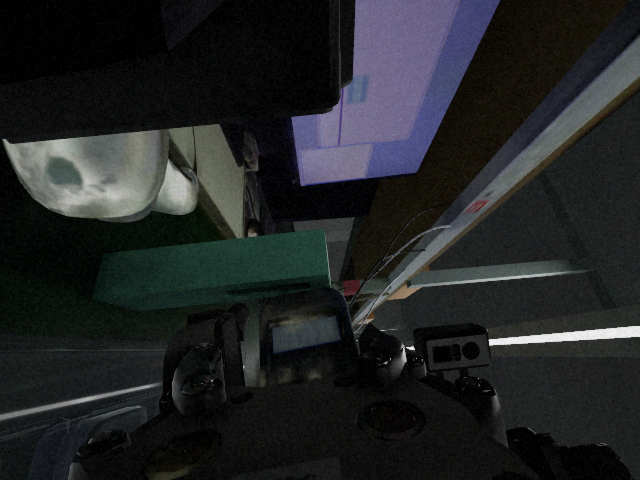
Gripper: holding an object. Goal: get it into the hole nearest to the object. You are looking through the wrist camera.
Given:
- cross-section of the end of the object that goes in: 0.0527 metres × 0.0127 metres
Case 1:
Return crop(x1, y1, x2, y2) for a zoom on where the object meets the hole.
crop(160, 160, 450, 450)
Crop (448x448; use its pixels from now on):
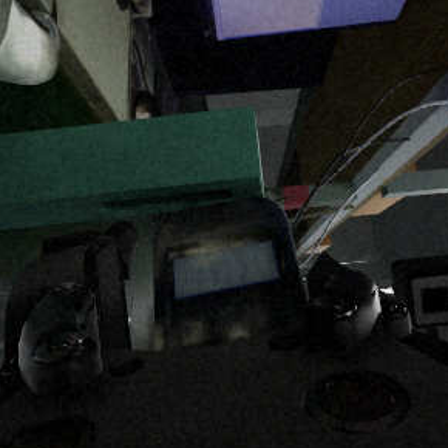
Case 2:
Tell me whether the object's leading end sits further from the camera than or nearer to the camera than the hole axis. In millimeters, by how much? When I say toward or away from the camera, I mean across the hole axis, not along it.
Hard to tell from this view: somewhere between 2 mm nearer and 8 mm further. I'd look again from closer, or from another side.
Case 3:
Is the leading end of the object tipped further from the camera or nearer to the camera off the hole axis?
Further
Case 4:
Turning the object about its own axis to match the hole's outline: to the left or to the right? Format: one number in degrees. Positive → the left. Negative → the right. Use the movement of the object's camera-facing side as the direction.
0
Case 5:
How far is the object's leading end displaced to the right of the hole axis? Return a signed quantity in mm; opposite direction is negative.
+22
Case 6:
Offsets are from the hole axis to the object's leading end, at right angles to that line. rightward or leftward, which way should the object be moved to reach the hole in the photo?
leftward
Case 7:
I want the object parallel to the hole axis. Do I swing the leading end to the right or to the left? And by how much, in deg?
Right, 2°
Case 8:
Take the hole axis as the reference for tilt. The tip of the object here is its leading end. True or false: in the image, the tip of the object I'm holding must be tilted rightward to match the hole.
True
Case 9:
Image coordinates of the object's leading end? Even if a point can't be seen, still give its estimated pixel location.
(218, 206)
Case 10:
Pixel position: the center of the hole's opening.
(163, 200)
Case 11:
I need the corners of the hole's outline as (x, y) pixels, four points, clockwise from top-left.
(87, 203), (229, 188), (234, 198), (103, 212)
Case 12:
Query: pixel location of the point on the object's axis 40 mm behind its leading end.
(230, 308)
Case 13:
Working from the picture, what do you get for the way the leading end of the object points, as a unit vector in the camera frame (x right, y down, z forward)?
[-0.15, -0.76, 0.63]
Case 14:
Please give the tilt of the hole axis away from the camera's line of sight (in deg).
75°
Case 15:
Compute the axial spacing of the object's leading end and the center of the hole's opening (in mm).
4 mm
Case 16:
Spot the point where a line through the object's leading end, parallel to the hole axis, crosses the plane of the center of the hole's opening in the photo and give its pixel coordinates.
(217, 198)
